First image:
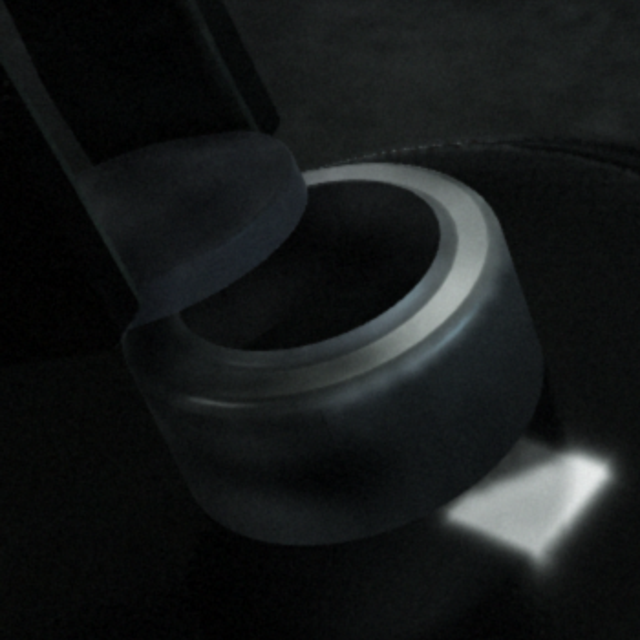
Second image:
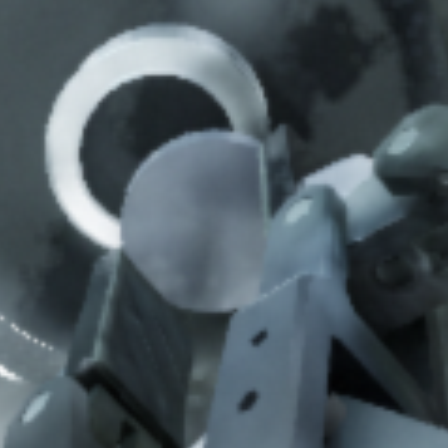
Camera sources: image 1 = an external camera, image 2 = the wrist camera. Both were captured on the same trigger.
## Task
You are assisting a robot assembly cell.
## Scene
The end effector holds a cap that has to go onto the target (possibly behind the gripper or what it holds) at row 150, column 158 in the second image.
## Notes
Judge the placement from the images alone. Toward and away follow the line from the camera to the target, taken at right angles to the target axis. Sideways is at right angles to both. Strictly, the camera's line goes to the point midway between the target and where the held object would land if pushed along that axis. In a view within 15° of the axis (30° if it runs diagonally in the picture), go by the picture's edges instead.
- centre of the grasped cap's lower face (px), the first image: (160, 246)
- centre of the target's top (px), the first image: (312, 260)
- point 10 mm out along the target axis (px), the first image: (288, 199)
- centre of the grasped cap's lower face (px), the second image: (214, 214)
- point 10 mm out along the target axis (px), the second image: (154, 161)
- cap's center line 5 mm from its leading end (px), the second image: (213, 226)
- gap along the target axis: 4.9 mm
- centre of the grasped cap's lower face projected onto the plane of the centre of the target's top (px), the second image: (214, 207)
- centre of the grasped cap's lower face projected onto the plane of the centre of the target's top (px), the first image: (175, 276)
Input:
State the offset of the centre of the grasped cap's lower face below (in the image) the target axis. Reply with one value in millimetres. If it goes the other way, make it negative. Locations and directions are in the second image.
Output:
11.6
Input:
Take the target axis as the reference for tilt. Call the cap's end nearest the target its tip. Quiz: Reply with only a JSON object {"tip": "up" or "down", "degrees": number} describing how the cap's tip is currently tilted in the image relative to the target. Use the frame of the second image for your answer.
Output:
{"tip": "up", "degrees": 10}
